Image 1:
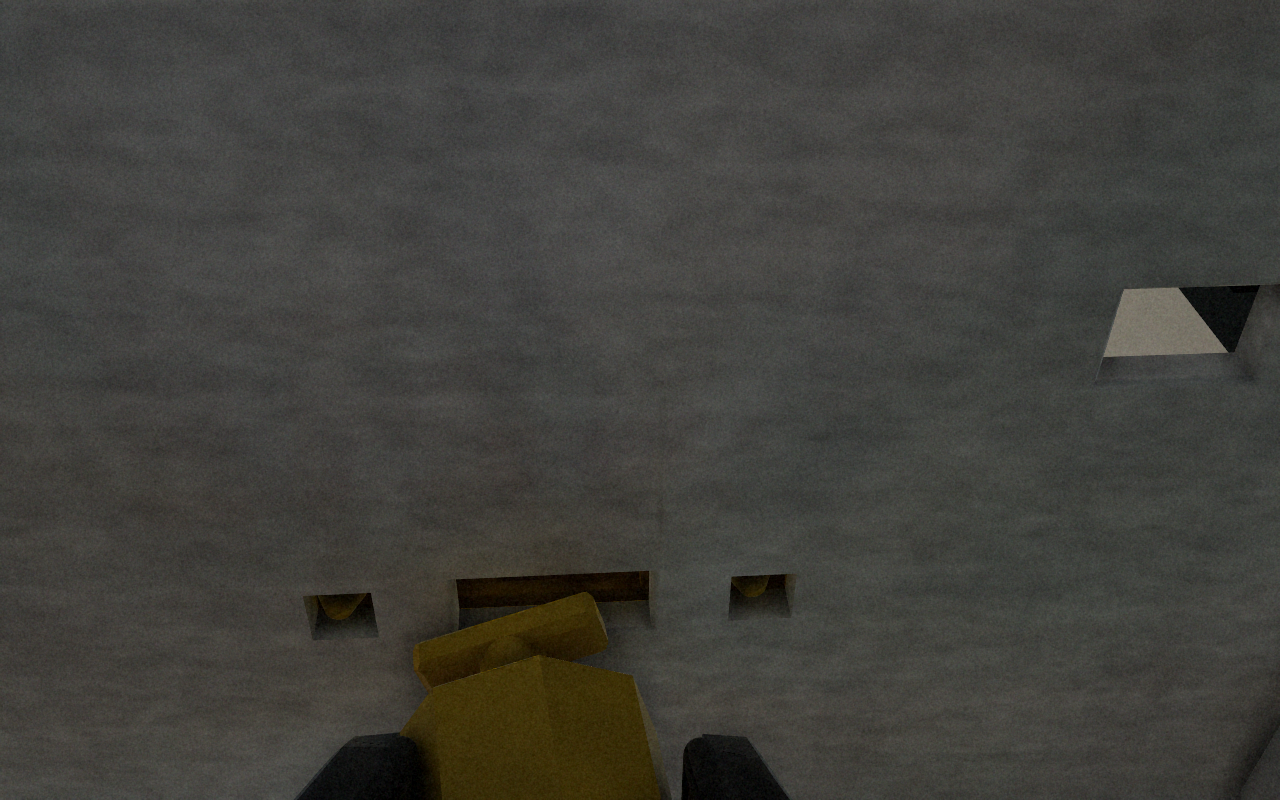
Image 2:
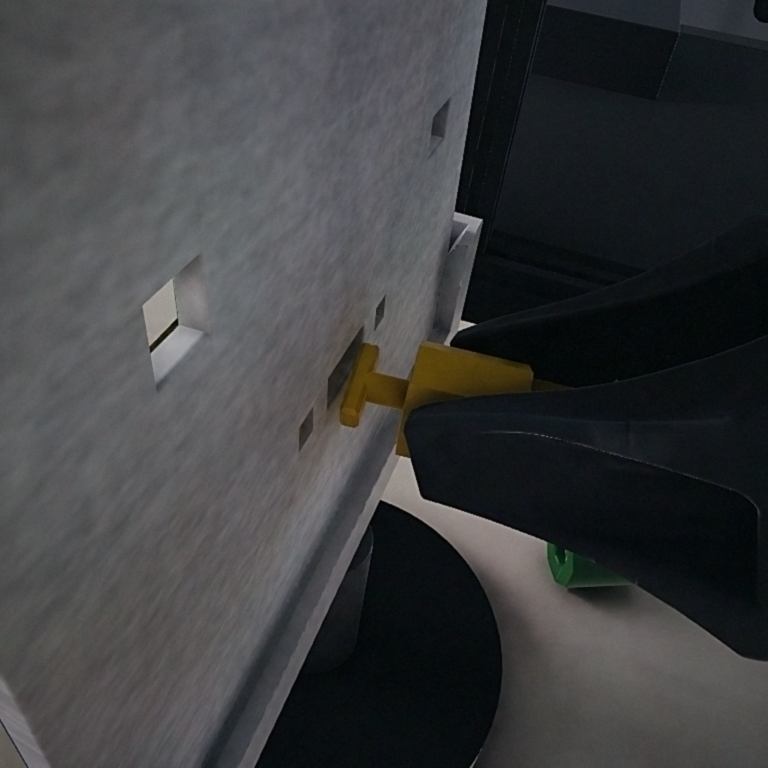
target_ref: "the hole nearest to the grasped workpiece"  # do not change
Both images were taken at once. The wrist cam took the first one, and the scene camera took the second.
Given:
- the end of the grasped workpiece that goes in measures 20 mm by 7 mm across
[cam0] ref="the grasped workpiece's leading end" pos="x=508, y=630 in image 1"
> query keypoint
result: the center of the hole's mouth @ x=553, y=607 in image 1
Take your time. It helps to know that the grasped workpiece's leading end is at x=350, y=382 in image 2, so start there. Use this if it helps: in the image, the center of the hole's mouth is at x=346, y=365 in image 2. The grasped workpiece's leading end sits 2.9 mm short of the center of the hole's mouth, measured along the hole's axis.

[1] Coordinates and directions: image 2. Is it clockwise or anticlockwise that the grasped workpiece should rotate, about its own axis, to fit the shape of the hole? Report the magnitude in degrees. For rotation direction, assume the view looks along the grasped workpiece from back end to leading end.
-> Clockwise, 14 degrees

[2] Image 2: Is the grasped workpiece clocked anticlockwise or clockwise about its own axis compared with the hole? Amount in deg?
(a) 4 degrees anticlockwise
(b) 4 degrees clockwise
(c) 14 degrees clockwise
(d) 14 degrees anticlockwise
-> d

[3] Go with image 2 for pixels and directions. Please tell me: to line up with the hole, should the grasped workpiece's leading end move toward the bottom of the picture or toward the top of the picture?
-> Up

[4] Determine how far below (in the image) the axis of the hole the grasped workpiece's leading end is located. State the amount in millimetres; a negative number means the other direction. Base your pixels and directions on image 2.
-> 3.4

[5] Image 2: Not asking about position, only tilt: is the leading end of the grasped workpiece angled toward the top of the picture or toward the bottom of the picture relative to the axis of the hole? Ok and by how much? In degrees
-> Down, 3 degrees

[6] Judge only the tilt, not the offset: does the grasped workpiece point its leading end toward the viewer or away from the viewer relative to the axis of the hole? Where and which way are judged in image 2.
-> Toward

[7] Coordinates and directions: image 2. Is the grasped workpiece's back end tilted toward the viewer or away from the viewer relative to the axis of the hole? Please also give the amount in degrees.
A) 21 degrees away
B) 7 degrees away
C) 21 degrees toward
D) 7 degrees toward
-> B

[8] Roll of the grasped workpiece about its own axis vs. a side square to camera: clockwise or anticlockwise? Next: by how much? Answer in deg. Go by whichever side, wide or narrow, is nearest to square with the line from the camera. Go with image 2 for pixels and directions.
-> Clockwise, 34 degrees

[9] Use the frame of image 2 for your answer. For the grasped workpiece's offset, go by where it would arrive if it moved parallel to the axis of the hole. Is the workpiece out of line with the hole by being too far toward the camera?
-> Yes

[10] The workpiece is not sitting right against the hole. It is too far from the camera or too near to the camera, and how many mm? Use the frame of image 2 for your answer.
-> Too near to the camera, by 3.5 mm.

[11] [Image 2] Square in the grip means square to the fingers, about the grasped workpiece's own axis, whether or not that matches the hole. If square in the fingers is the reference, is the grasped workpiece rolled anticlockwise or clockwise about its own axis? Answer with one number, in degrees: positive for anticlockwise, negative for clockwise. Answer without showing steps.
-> 16
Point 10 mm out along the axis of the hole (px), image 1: x=555, y=680
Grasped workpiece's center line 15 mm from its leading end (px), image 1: x=526, y=750
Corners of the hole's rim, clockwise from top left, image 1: x=451, y=583, x=652, y=574, x=651, y=629, x=457, y=638
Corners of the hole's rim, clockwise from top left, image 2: x=364, y=325, x=361, y=353, x=328, y=408, x=329, y=378
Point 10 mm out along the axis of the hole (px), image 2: x=387, y=377
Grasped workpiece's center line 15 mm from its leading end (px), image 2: x=414, y=397
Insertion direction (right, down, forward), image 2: [-0.94, -0.27, 0.20]
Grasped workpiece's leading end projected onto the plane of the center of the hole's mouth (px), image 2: x=338, y=378
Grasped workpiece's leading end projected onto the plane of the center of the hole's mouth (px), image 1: x=508, y=610

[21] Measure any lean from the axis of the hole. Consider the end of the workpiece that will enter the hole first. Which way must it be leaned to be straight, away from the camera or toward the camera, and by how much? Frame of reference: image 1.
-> Away from the camera, 2°

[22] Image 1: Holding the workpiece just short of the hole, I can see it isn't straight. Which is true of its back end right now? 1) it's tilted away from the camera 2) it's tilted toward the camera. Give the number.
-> 1
